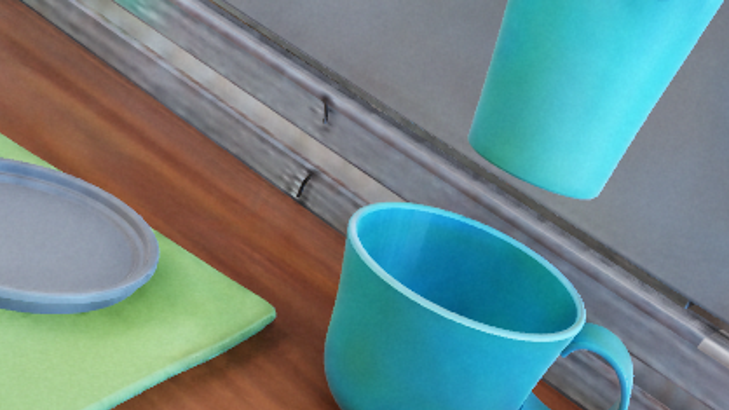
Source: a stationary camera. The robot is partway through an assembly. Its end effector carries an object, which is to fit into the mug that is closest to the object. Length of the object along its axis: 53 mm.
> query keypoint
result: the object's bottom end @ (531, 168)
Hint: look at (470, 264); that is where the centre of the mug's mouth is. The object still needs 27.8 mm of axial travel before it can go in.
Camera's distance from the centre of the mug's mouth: 23.1 cm
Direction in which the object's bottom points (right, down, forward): [-0.36, 0.82, 0.44]
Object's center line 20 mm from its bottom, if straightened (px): (573, 78)
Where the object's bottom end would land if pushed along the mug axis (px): (480, 280)
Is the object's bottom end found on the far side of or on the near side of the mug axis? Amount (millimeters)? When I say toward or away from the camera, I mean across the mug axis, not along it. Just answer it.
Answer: 6.3 mm to the near side
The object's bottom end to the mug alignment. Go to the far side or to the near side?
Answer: Far side
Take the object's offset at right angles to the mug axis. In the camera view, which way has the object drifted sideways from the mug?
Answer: To the right
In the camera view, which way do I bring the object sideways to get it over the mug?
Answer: To the left
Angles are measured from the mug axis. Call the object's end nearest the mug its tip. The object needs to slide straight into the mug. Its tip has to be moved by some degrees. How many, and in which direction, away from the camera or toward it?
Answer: 3 degrees, away from the camera.
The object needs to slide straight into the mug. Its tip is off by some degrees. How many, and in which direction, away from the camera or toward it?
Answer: 3 degrees, toward the camera.
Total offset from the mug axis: 7.2 mm
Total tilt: 3 degrees
